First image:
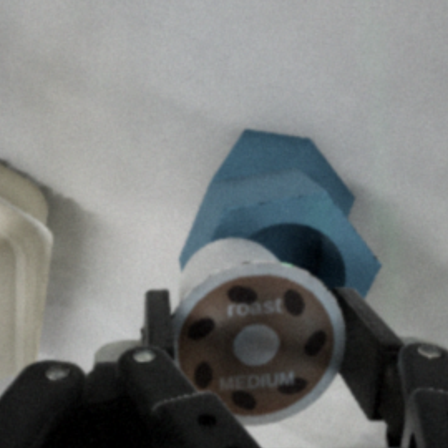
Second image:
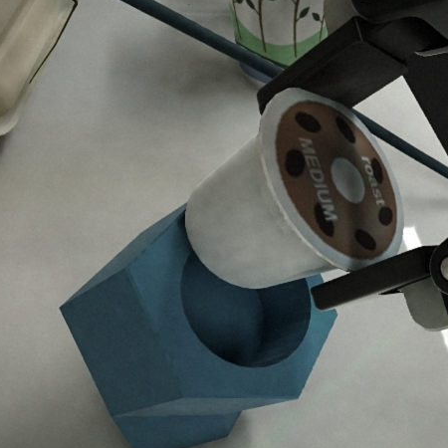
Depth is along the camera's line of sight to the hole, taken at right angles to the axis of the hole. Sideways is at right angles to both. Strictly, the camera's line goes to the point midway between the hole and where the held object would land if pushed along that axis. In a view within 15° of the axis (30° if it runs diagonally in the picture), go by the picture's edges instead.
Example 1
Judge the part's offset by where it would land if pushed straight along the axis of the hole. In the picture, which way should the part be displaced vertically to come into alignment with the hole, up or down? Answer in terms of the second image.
Down
